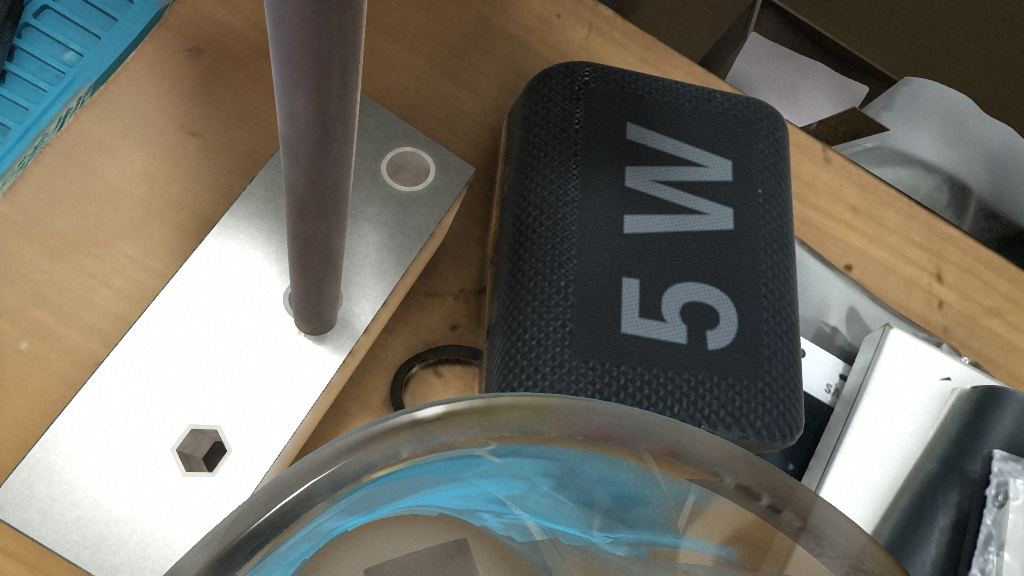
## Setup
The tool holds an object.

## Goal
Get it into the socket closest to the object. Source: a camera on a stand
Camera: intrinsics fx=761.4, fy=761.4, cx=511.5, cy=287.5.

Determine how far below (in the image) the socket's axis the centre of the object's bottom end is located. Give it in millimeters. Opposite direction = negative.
4.2
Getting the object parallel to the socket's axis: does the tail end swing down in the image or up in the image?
Down
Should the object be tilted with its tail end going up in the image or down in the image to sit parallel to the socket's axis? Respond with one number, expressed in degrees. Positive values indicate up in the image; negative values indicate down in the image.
-3
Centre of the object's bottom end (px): [315, 319]
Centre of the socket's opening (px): [313, 298]
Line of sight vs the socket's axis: 14 deg
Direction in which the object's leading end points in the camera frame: [-0.24, 0.31, 0.92]
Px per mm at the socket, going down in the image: 5.1
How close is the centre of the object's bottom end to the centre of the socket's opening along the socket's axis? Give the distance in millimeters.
Unclear from nearly end-on: probably 0 to 10 mm. A side view would help.
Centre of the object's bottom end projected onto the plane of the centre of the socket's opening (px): [315, 320]
